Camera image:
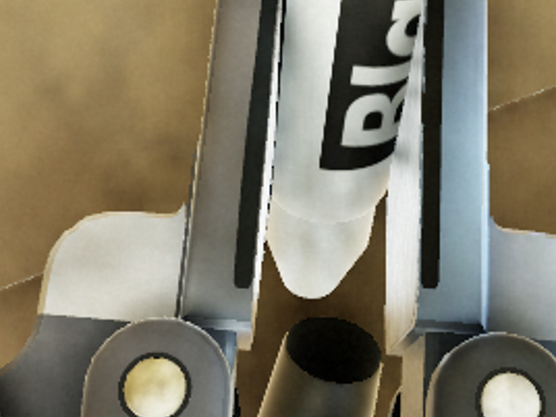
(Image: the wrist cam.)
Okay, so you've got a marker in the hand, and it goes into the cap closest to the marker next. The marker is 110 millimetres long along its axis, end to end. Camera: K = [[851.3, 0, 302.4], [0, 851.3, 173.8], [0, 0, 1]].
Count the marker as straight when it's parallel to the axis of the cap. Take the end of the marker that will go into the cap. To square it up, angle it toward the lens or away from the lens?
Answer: Toward the lens
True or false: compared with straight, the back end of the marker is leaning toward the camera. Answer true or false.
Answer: true
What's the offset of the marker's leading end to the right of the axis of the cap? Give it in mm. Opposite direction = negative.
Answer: -5.8
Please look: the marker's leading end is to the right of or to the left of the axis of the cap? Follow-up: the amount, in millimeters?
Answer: Left, 5.8 mm
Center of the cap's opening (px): (333, 349)
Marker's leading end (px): (310, 276)
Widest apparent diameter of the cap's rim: 97 px
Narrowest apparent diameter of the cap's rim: 63 px
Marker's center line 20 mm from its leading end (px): (324, 174)
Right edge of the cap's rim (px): (380, 361)
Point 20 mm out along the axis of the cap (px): (360, 241)
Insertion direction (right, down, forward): [-0.17, 0.85, 0.49]
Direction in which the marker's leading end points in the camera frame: [-0.09, 0.73, 0.68]
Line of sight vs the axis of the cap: 50 deg
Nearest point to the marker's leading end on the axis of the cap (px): (350, 283)
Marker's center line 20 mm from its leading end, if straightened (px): (336, 155)
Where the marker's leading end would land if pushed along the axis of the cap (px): (295, 343)
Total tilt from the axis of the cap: 14 deg
